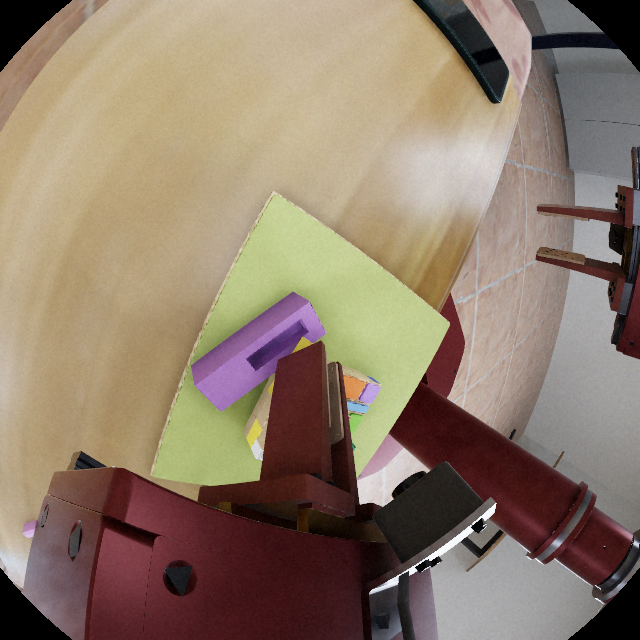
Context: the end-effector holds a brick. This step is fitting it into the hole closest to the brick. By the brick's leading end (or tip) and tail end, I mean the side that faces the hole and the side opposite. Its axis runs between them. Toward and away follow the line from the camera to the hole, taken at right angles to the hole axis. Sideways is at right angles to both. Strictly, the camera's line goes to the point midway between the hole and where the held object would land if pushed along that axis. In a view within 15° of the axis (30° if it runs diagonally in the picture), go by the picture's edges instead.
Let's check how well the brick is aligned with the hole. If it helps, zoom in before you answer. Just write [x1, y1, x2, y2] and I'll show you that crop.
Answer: [230, 280, 390, 440]
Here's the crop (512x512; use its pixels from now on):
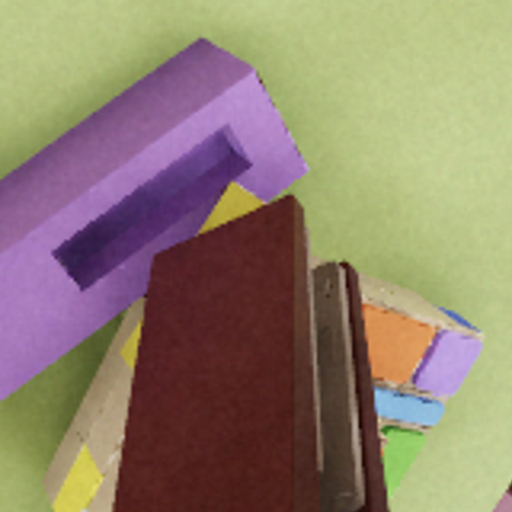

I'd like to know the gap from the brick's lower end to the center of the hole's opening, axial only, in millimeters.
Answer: 3.6

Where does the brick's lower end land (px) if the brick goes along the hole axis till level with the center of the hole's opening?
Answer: (184, 267)

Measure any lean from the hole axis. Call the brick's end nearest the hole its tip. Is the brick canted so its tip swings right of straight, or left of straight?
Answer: Left

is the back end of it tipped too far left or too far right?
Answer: right

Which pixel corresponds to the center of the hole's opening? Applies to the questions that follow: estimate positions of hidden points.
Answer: (154, 208)

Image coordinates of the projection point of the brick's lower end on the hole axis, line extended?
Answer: (162, 217)

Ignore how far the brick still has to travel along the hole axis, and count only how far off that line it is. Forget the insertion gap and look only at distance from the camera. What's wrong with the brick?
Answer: Too far from the camera.

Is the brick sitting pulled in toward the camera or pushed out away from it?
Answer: Pushed out away from the camera, 12.0 mm.

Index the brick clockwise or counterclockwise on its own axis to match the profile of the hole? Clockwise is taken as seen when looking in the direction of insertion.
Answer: clockwise

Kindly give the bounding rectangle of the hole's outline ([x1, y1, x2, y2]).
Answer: [50, 122, 253, 292]

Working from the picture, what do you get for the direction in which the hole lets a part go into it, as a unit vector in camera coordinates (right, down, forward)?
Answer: [-0.47, -0.31, 0.82]

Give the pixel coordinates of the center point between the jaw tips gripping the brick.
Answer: (256, 269)

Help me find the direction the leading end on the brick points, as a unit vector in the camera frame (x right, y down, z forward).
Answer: [-0.51, -0.28, 0.81]

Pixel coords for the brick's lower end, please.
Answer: (193, 278)

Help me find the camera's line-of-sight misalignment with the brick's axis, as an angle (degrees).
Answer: 36.6
